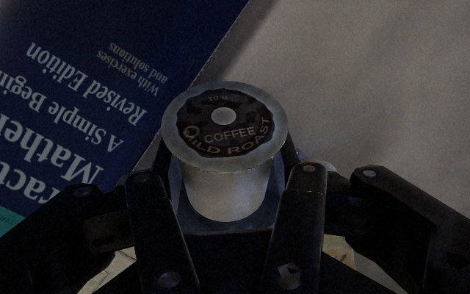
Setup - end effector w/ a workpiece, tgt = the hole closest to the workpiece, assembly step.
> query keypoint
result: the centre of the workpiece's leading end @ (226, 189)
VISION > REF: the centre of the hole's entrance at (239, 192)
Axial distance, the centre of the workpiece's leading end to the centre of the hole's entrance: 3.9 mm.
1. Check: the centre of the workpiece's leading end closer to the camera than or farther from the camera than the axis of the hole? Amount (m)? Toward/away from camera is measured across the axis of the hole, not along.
0.000 m

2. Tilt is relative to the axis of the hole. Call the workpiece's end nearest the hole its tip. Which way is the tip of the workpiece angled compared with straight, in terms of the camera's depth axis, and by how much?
Toward the camera, 2°

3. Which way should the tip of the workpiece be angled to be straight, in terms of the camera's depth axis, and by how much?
Away from the camera, 2°

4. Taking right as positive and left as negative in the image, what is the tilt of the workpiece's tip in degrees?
-4°

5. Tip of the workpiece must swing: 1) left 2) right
2
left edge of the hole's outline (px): (190, 197)
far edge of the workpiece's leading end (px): (223, 158)
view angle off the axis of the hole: 33°
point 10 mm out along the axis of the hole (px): (238, 180)
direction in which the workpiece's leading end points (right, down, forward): [0.00, 0.66, 0.75]
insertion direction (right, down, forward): [0.06, 0.63, 0.77]
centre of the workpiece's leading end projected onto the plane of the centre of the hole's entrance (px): (226, 193)
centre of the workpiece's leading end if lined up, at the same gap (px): (238, 187)
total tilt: 4°
